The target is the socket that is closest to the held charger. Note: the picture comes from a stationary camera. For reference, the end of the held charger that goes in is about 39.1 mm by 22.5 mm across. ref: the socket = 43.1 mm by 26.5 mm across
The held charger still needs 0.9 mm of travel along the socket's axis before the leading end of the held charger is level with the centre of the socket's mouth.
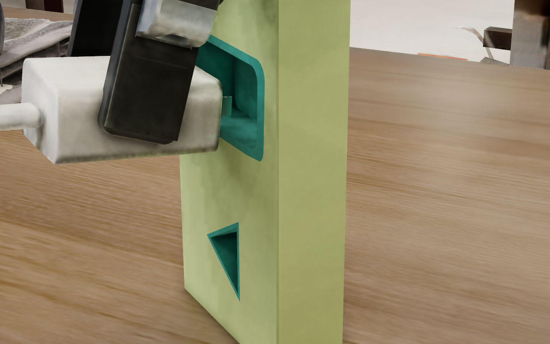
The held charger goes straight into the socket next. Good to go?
No. Swing the held charger's rear end 5 deg toward the bottom of the picture, pivoting on its leading end. Shift the held charger 2.5 mm toward the top of the picture. Then slide it straight in.
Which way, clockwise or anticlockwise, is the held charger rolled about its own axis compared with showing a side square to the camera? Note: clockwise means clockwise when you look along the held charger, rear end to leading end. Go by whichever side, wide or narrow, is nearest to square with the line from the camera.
Clockwise
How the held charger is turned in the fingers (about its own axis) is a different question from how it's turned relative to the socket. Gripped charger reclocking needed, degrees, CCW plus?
+7°
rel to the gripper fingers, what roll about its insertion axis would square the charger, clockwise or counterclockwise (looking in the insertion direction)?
counterclockwise
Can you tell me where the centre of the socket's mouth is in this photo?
(224, 92)
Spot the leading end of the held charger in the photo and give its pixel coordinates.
(222, 100)
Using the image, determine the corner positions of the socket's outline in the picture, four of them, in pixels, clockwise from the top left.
(194, 34), (256, 65), (257, 153), (196, 114)
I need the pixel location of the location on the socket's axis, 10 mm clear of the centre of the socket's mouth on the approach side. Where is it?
(194, 96)
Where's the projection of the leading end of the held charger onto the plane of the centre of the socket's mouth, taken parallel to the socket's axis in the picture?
(225, 100)
